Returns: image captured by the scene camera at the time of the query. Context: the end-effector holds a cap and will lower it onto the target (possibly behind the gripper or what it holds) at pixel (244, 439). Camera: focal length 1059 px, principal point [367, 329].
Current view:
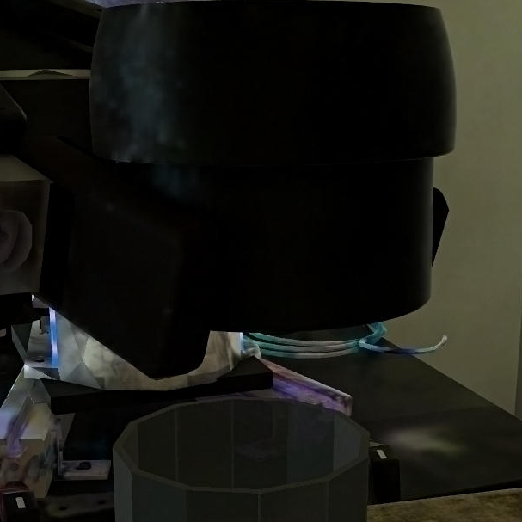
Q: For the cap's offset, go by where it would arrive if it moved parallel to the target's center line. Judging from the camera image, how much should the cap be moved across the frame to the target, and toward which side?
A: 5 mm toward the left
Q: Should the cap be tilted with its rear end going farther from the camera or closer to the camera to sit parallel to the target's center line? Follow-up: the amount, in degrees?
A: closer, 3°
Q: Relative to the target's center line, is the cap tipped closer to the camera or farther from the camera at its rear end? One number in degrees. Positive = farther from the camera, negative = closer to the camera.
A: 3
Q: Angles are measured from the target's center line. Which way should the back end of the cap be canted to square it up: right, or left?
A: It should be canted right.
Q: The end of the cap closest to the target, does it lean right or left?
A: It leans right.
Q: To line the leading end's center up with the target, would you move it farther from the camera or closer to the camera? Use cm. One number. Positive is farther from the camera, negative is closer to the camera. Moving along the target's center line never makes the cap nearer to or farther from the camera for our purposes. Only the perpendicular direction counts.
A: 0.1
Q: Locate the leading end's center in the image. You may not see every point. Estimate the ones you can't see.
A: [279, 298]
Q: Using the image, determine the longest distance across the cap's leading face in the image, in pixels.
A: 306 px
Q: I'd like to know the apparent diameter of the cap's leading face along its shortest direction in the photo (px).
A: 63 px
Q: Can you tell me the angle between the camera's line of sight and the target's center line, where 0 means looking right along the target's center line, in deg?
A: 68°
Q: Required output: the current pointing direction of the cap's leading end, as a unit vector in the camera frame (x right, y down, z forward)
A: [0.00, 0.97, 0.23]
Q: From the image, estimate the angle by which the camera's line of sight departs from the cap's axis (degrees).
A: 78°
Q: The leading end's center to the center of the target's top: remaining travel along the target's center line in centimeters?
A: 2.4 cm
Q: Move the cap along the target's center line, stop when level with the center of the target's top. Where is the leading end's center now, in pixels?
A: [278, 442]
